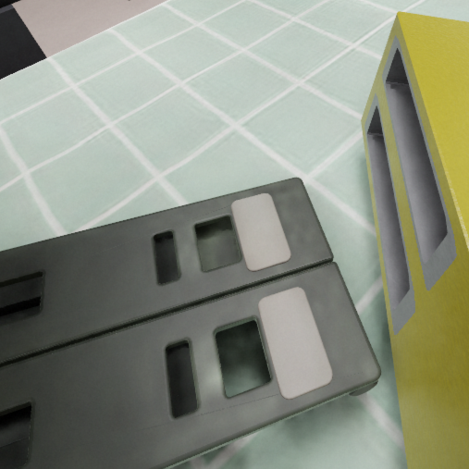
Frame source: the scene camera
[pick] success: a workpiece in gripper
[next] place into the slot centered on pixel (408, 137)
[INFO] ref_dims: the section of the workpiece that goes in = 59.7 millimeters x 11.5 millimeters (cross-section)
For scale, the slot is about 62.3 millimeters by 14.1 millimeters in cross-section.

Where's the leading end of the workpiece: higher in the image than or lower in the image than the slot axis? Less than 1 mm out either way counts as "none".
lower
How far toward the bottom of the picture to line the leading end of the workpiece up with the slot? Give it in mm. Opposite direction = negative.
-35.1
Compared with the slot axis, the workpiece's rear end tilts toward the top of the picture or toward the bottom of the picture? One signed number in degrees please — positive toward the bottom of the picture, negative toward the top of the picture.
+19.3
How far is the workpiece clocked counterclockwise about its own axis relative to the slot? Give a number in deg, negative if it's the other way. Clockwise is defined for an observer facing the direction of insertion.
0.0
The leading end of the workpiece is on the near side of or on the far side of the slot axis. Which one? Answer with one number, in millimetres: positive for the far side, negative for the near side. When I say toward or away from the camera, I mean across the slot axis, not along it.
+20.3
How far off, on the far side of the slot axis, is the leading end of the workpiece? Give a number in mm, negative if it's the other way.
+20.3
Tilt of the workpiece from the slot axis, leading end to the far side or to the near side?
far side
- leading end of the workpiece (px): [334, 267]
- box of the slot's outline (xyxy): [384, 45, 449, 267]
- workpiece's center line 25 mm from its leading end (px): [245, 296]
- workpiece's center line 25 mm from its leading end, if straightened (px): [243, 261]
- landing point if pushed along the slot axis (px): [377, 270]
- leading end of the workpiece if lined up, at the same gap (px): [361, 132]
